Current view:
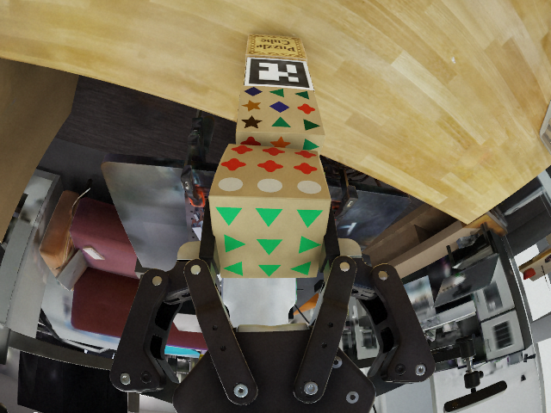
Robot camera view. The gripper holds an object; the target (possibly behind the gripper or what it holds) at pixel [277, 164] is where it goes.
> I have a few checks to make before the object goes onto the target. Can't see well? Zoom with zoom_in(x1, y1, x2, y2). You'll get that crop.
zoom_in(170, 90, 410, 330)
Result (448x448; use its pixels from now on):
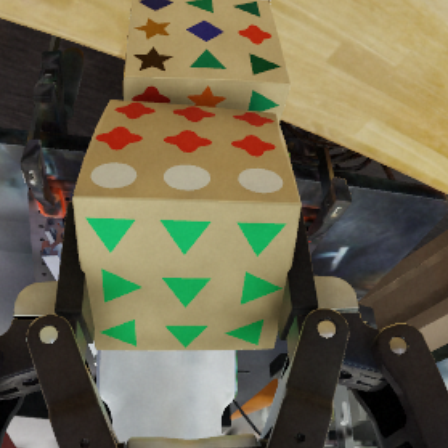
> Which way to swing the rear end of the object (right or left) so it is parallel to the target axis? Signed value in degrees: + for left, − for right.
0.7
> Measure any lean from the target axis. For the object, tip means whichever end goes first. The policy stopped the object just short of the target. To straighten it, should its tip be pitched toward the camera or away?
Its tip should be pitched toward the camera.
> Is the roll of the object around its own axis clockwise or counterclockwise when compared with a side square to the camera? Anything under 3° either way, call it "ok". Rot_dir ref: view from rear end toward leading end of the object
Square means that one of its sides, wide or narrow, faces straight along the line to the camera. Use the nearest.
Clockwise
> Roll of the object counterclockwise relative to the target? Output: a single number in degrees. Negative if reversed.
-1.2
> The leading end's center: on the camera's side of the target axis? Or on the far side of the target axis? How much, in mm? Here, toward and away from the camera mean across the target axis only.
3.3 mm to the far side
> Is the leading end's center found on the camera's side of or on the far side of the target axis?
Far side
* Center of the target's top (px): (200, 139)
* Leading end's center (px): (184, 176)
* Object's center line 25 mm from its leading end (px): (185, 218)
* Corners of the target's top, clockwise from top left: (122, 77), (292, 86), (261, 189), (124, 184)
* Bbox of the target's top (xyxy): [122, 77, 292, 189]
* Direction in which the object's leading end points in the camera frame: [-0.04, -0.59, 0.81]
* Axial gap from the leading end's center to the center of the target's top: 14.8 mm
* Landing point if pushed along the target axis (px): (183, 146)
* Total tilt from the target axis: 19.2°
